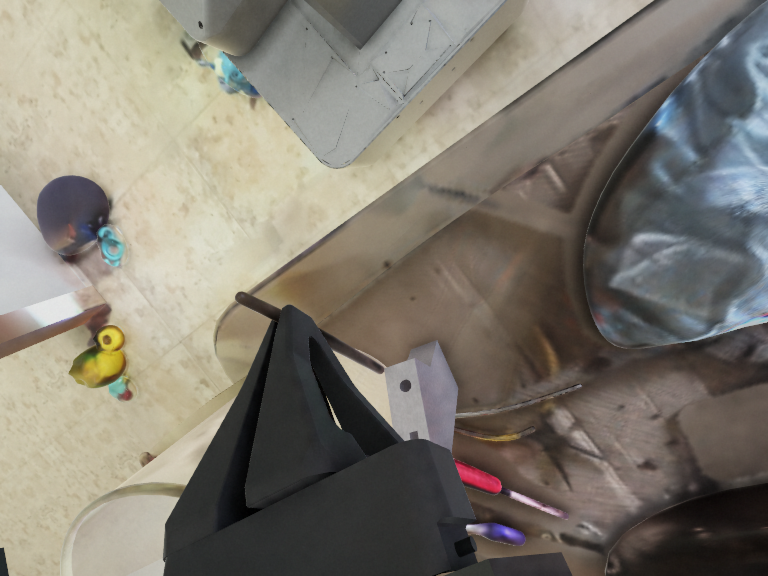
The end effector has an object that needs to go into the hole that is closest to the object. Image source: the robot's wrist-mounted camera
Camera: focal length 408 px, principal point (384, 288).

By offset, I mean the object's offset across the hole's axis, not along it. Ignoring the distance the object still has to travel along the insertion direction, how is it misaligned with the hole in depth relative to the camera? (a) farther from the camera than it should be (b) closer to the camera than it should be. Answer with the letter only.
a

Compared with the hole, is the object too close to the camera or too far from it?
Too far

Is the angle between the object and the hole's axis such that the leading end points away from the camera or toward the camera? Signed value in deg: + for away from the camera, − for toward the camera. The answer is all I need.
+1

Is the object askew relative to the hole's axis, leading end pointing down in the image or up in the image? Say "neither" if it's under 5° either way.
neither

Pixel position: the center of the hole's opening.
(405, 385)

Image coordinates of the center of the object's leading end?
(382, 370)

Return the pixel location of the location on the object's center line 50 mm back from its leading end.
(327, 342)

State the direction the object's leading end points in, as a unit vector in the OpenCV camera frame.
[0.47, 0.41, 0.78]

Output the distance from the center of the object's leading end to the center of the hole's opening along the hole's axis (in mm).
16.1 mm

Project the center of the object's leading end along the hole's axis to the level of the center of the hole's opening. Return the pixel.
(396, 377)

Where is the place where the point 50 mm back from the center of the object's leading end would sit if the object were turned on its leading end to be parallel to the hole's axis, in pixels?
(324, 343)
